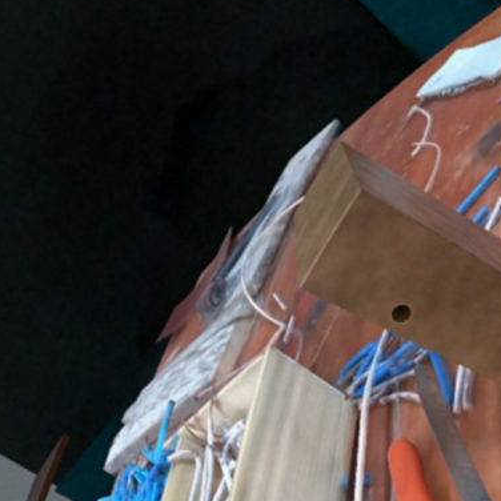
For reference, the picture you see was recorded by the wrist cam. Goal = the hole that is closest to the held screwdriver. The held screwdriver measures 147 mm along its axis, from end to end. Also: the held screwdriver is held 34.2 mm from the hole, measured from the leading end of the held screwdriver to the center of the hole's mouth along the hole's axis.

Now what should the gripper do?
Shift the held screwdriver 1.0 mm to the right and 5.1 mm further from the camera. Then guide it straight in.
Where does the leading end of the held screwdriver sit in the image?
(419, 368)
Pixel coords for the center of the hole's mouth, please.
(401, 313)
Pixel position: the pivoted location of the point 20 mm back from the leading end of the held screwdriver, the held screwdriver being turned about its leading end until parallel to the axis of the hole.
(442, 425)
